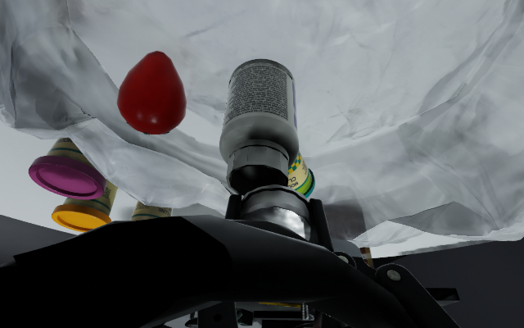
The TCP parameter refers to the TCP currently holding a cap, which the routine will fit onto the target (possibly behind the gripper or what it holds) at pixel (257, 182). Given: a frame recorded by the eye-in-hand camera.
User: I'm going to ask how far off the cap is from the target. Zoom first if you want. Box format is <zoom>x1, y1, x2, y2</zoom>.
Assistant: <zoom>160, 90, 340, 270</zoom>
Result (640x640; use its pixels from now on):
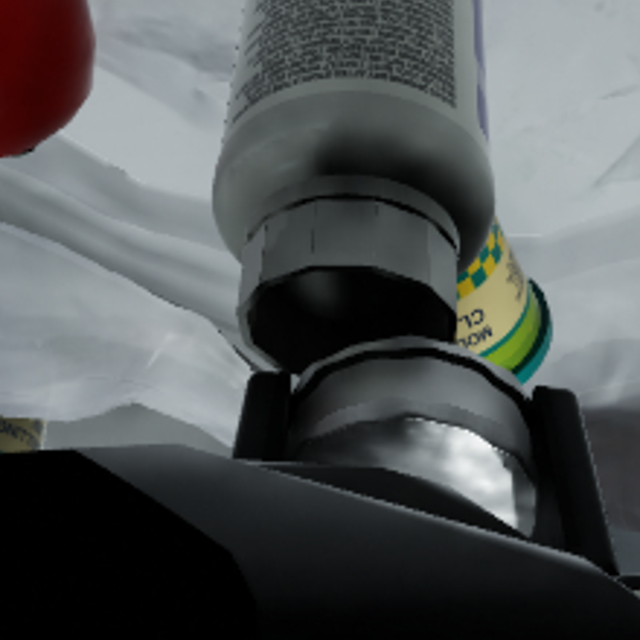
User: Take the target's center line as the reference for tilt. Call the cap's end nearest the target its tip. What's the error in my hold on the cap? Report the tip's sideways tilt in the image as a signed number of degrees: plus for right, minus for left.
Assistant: 2°
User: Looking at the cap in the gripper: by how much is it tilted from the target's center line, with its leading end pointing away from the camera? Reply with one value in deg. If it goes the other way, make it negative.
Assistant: 17
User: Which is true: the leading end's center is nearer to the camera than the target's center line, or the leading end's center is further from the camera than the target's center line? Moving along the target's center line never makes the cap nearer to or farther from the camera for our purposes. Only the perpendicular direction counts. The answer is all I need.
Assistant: Further
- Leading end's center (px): (408, 433)
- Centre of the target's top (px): (347, 329)
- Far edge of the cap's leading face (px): (403, 517)
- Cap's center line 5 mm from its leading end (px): (407, 458)
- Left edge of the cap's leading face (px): (279, 427)
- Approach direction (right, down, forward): [0.03, -0.80, 0.59]
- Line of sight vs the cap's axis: 46°
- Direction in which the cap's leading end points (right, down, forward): [0.06, -0.60, 0.80]
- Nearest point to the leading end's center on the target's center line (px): (344, 393)
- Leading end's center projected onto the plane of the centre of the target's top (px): (408, 372)
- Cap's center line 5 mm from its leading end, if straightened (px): (408, 463)
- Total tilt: 17°
